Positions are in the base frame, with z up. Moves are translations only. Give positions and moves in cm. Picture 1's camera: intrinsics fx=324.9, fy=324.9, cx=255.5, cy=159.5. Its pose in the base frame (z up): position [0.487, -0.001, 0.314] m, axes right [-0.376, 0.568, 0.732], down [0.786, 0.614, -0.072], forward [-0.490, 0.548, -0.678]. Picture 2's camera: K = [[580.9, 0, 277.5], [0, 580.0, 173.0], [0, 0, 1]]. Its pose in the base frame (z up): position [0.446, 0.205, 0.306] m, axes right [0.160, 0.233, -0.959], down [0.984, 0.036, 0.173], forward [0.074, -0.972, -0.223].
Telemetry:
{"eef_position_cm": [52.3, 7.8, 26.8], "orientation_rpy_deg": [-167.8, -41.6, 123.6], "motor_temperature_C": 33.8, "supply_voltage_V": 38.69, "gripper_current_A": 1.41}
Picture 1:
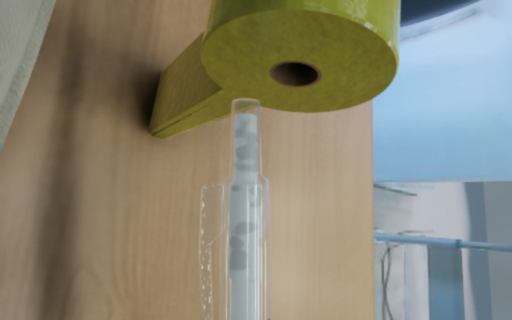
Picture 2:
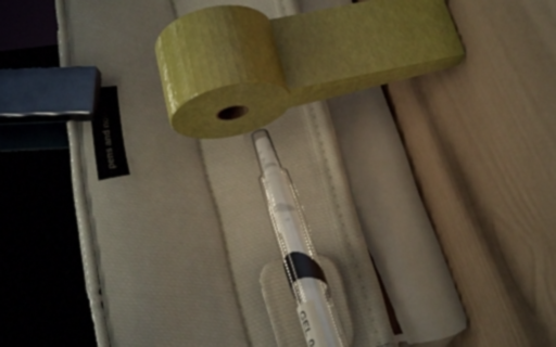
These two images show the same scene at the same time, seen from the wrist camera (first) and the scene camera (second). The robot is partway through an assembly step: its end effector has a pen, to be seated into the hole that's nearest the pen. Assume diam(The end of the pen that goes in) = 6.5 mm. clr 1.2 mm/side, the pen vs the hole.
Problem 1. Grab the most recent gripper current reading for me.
1.41 A
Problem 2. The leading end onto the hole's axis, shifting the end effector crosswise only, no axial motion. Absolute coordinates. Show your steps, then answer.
Now at [52.3, 7.8, 26.8]
Move by [-0.2, 0.5, 0.8]
x: 52.3 - 0.2 = 52.1
y: 7.8 + 0.5 = 8.3
z: 26.8 + 0.8 = 27.6
=> [52.1, 8.3, 27.6]
